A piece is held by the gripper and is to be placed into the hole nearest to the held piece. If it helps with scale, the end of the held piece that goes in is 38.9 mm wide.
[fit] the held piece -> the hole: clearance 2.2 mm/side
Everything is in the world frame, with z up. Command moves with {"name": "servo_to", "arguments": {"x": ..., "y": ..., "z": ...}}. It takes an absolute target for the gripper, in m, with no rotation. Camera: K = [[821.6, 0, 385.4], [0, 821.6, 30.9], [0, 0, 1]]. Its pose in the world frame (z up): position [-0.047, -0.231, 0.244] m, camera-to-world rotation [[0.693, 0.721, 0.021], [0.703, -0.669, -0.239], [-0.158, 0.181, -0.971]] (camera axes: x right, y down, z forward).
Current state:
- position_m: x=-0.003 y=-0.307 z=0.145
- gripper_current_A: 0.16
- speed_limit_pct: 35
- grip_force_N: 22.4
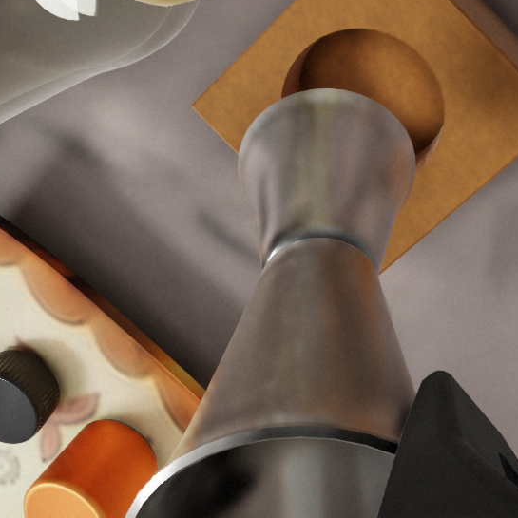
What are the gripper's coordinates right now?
x=-0.003 y=-0.307 z=0.145
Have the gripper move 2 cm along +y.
{"name": "servo_to", "arguments": {"x": -0.003, "y": -0.287, "z": 0.145}}
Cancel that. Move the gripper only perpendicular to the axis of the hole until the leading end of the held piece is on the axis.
{"name": "servo_to", "arguments": {"x": -0.004, "y": -0.304, "z": 0.145}}
